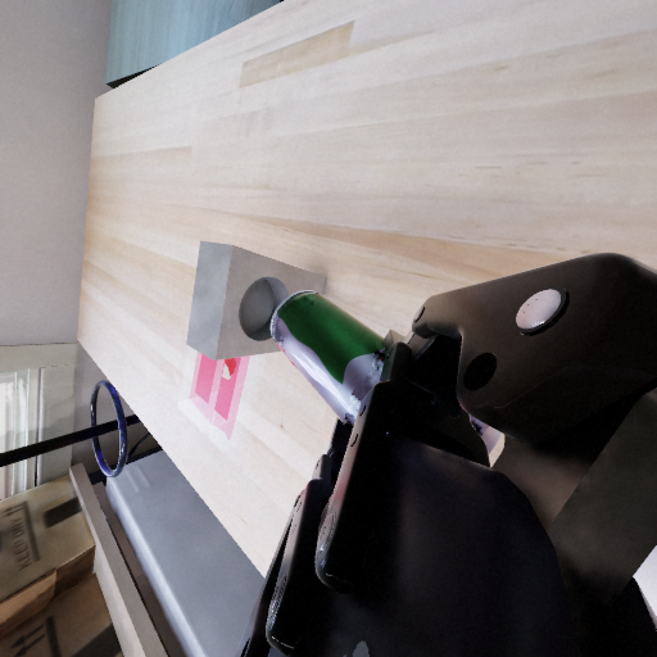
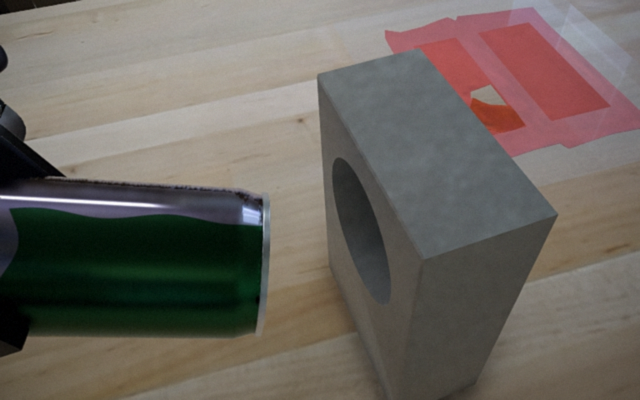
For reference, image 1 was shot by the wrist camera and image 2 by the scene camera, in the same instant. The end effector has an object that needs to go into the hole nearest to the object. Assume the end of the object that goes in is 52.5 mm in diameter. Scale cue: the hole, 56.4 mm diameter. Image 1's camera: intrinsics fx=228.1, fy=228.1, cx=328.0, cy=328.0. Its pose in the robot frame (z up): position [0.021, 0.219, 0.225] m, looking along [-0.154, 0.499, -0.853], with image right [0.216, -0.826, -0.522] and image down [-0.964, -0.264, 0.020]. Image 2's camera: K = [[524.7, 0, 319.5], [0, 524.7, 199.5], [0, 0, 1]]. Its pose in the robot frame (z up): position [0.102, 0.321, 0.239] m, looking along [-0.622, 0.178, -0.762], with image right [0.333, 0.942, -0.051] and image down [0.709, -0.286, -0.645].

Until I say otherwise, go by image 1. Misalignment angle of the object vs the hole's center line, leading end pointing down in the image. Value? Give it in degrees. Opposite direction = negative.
-17

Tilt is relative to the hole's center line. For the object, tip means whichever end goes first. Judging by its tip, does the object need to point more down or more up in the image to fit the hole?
down

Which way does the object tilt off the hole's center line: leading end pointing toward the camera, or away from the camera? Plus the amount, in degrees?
Away, 10 deg

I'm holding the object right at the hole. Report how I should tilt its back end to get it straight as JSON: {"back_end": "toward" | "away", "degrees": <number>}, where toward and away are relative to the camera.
{"back_end": "away", "degrees": 10}

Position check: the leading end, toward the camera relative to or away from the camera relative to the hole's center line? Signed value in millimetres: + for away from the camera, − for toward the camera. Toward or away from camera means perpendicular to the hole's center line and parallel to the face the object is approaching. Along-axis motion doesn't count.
0.3
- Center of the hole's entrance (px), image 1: (267, 309)
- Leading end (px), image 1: (299, 319)
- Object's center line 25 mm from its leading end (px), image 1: (318, 336)
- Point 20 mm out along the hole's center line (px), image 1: (284, 315)
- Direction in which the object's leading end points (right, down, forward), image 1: [-0.61, -0.50, 0.61]
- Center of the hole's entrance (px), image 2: (358, 231)
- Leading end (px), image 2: (263, 263)
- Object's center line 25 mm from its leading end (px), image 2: (191, 260)
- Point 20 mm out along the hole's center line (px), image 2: (307, 248)
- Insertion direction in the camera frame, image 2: [0.94, -0.29, 0.18]
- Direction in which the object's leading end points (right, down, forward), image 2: [0.98, 0.06, 0.17]
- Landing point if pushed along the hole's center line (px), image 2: (359, 232)
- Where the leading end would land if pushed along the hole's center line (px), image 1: (267, 309)
